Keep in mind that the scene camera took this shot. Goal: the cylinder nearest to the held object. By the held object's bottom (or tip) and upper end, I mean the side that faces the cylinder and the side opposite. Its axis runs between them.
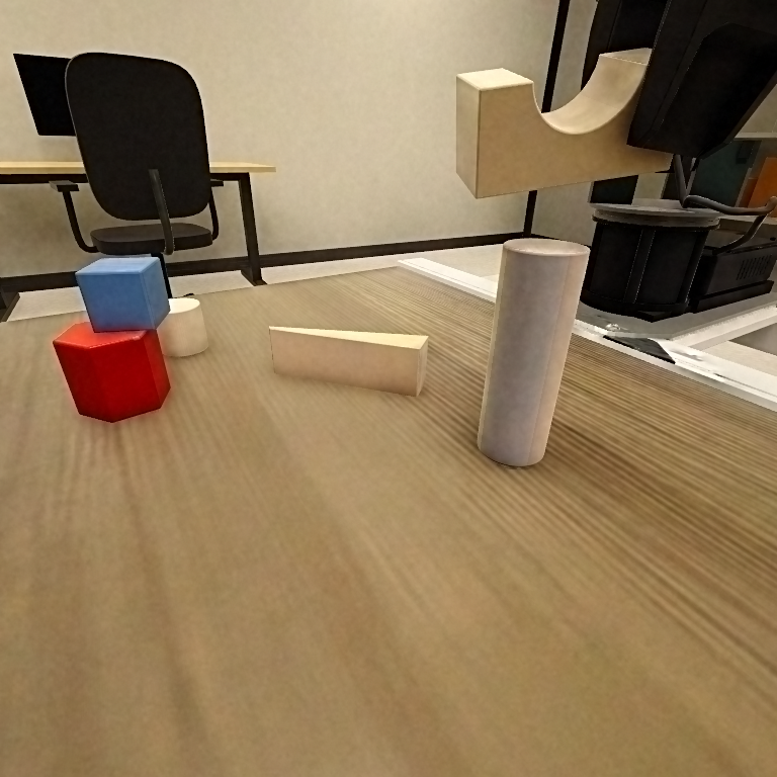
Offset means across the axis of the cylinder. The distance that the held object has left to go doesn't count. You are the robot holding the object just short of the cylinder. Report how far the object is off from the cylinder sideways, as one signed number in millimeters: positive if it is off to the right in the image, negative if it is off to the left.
-1.2 mm

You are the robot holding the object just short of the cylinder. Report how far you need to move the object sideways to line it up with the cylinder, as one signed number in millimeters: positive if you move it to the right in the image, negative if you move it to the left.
+1.2 mm

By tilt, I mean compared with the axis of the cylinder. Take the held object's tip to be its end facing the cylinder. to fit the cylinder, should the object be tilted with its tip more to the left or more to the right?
left

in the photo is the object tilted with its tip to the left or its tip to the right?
right

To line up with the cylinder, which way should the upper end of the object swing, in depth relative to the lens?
Away from the lens
